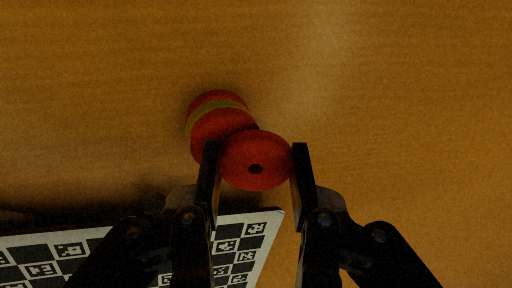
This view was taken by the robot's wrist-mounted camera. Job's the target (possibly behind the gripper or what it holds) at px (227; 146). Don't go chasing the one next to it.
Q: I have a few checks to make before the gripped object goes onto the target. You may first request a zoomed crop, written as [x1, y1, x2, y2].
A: [130, 40, 360, 270]
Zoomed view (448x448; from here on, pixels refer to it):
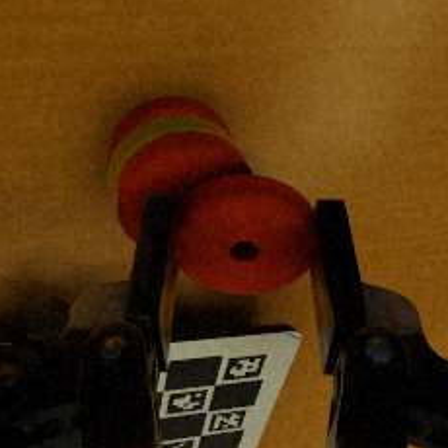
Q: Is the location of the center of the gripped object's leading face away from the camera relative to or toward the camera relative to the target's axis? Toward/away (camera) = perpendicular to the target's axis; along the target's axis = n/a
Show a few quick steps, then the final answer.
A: Leading end at (244, 225), target at (189, 207)
Gap along the axis ≈ 7.5 mm
Pushed straight on, it lands at (237, 208)
Its miss has a component of 16.9 px away from the camera
Scale that way ≈ 2.81 px/mm
Offset = 16.9 / 2.81 = 6.0 mm
So: away
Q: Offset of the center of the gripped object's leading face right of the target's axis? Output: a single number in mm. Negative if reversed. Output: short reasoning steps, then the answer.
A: Leading end at (244, 225), target at (189, 207)
Gap along the axis ≈ 7.5 mm
Pushed straight on, it lands at (237, 208)
Its miss has a component of 44.6 px right
Scale that way ≈ 3.69 px/mm
Offset = 44.6 / 3.69 = 12.1 mm
So: 12.1
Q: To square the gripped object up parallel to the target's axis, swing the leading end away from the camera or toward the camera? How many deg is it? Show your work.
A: Leading end at (244, 225)
10 mm back along its center line: (244, 254)
If it were straight, that would be at (254, 250)
The difference has a component of 0.8 px away from the camera
At about 2.78 px/mm, that's 0.8 / 2.78 = 0.3 mm
Its back end leans asin(0.3 / 10) = 2° that way, so its leading end points toward the camera
So: away, 2°
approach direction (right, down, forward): [-0.26, -0.60, 0.76]
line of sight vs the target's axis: 39°
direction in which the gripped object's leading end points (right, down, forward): [0.00, -0.69, 0.72]
